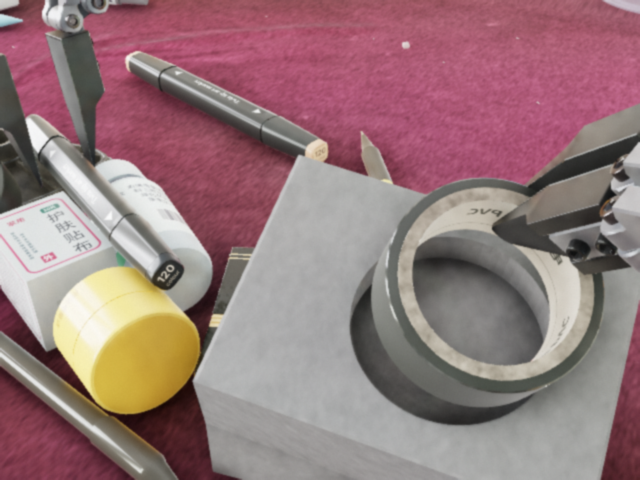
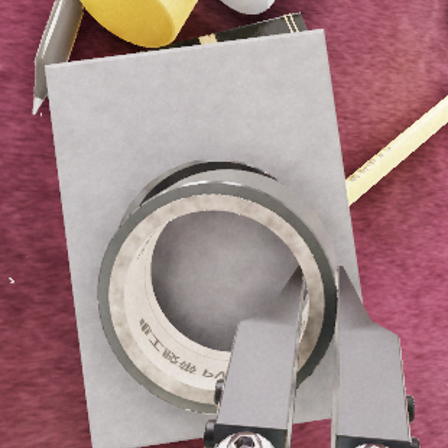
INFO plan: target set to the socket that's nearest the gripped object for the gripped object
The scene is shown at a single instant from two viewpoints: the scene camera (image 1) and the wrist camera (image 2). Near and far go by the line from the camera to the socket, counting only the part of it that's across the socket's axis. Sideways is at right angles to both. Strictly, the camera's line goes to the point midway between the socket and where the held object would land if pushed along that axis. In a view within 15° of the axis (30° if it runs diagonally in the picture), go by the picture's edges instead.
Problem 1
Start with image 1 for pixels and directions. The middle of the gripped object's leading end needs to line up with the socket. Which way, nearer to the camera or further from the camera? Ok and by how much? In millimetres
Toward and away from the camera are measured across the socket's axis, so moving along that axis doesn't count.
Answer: Nearer, 4 mm
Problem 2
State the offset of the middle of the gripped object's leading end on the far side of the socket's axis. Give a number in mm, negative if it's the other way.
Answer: 4
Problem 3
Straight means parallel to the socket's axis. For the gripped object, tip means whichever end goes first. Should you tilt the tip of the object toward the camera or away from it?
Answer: toward
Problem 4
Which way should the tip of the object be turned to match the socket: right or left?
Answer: Right
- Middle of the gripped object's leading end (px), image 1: (473, 303)
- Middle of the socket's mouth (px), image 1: (452, 325)
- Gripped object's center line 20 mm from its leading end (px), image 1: (495, 282)
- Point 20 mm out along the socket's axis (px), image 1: (462, 294)
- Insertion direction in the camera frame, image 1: [-0.01, 0.49, 0.87]
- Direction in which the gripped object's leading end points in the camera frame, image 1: [-0.12, 0.34, 0.93]
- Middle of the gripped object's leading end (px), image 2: (230, 274)
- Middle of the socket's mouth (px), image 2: (215, 260)
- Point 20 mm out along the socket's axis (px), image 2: (207, 268)
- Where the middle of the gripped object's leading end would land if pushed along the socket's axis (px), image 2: (232, 271)
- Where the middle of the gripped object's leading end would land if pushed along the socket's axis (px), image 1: (468, 316)
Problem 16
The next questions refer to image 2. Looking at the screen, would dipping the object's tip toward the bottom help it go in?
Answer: Yes
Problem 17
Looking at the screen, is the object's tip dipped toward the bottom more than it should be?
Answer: No
